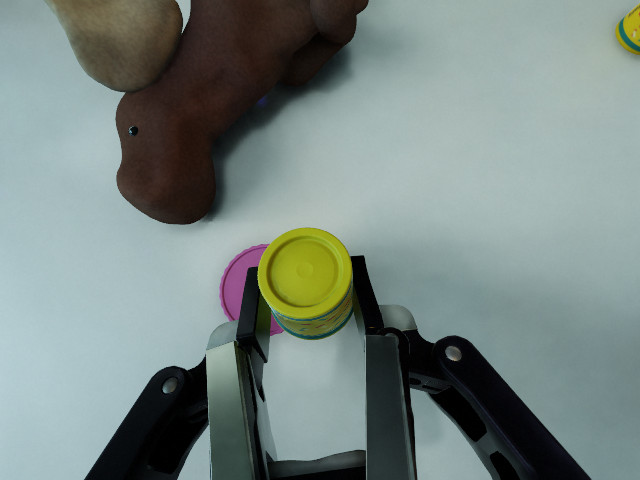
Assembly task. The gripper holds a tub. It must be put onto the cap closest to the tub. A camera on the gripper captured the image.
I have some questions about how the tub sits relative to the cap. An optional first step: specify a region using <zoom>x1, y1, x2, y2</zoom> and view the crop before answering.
<zoom>190, 180, 470, 460</zoom>
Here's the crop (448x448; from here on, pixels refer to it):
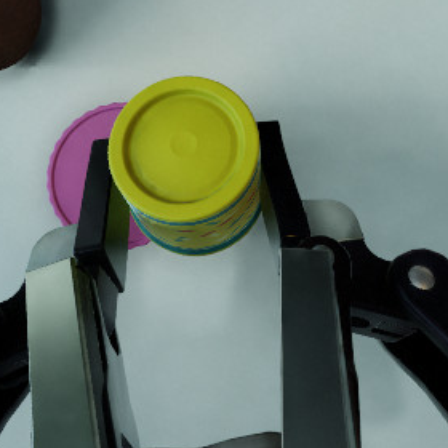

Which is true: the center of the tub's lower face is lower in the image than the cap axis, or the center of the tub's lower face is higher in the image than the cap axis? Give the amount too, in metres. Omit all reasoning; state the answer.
0.003 m lower

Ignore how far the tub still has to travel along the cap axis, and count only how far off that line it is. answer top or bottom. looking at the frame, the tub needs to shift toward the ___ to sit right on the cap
top

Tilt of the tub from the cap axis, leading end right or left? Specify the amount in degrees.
7° right

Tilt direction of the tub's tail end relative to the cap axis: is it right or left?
left

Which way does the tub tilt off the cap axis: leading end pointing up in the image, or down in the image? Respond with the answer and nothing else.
down

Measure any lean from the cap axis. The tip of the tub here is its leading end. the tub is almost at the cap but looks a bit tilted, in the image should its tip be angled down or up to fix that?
its tip should be angled up.

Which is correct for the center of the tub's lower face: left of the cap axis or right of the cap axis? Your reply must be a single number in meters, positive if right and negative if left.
0.027

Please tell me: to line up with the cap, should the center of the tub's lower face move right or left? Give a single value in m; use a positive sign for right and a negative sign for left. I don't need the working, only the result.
-0.027
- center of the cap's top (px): (121, 174)
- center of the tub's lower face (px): (197, 184)
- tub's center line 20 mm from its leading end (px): (192, 169)

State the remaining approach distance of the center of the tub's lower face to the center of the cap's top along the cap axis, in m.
Can't tell exactly when looking along the axis: roughly 0.000 to 0.017 m. A side view would help.
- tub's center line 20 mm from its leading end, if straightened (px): (200, 186)
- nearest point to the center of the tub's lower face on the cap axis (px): (118, 174)
